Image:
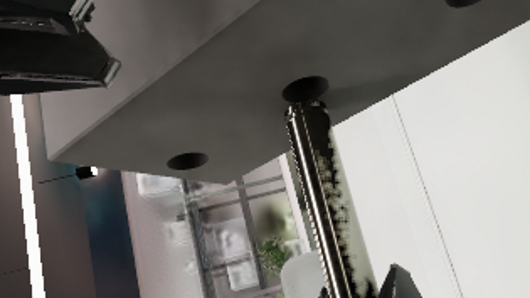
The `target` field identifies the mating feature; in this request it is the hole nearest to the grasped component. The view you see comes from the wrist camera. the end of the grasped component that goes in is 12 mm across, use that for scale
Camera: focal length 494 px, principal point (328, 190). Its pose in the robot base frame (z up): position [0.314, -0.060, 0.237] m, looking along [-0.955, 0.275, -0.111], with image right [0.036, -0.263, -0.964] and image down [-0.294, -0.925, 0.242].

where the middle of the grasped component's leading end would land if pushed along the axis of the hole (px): (303, 105)

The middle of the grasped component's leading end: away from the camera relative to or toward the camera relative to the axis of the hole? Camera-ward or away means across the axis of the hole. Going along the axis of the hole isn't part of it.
away

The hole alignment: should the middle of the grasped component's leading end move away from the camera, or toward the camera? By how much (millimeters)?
8.1 mm toward

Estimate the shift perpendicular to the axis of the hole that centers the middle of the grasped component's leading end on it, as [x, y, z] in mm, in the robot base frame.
[8.3, 0.0, -0.8]
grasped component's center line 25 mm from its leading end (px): (327, 194)
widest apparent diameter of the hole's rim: 49 px
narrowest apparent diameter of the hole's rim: 23 px
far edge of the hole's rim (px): (308, 100)
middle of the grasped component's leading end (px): (304, 109)
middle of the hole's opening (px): (305, 89)

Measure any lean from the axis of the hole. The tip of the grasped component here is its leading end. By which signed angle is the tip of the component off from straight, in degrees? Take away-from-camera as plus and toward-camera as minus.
+1.8°

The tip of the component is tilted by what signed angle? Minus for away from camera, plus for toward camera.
-1.8°

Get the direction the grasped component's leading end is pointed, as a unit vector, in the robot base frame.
[-0.03, 1.00, -0.02]
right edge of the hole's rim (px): (329, 83)
